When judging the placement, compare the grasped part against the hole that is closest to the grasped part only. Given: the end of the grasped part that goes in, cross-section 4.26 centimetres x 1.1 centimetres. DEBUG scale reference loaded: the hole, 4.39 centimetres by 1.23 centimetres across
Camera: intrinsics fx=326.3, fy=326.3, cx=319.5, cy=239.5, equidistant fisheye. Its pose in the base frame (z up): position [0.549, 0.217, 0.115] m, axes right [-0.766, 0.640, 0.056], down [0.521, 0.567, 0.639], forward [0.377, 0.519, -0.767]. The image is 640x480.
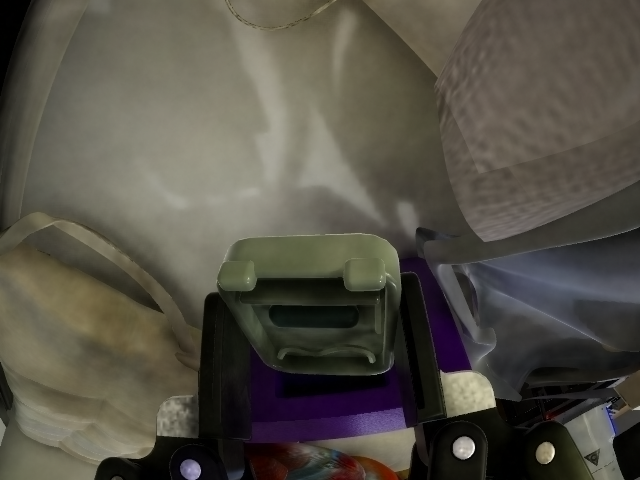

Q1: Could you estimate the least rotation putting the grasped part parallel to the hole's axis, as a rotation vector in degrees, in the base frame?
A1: [3, -2, 0]

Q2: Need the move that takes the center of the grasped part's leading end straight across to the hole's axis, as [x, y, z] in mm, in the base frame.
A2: [1.4, -0.9, -0.2]

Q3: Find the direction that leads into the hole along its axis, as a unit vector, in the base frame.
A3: [0.53, 0.85, 0.00]

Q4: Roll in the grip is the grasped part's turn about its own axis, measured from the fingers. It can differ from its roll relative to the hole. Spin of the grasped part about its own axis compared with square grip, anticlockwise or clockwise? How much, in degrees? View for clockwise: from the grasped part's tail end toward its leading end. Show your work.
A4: Across its leading end, its midline runs from (284, 360) to (380, 362)
Square in the fingers, that would run from (283, 367) to (379, 355)
So it's rolled about 9° clockwise
So: 9 degrees clockwise

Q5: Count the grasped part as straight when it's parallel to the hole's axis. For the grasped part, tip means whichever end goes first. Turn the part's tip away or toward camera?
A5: toward

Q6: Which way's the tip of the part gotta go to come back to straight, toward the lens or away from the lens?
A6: Toward

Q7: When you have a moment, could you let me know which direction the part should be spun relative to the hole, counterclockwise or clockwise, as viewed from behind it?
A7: Counterclockwise

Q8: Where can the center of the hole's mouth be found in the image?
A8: (331, 379)

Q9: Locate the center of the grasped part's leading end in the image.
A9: (331, 362)

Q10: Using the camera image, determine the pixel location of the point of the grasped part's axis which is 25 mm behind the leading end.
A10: (322, 326)

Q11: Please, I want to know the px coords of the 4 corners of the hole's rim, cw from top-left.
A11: (275, 370), (385, 357), (390, 385), (274, 398)

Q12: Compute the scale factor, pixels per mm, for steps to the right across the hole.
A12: 2.6

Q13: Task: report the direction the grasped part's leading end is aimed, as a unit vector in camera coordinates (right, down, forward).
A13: [0.13, 0.71, 0.69]

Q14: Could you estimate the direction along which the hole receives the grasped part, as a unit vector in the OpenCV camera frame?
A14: [0.13, 0.76, 0.64]

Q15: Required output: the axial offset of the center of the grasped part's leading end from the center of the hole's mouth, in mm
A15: 14.3

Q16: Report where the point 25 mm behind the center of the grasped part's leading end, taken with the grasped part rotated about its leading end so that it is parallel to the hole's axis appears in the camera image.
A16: (322, 321)

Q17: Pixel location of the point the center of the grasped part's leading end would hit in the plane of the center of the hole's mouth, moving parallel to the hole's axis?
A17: (335, 379)
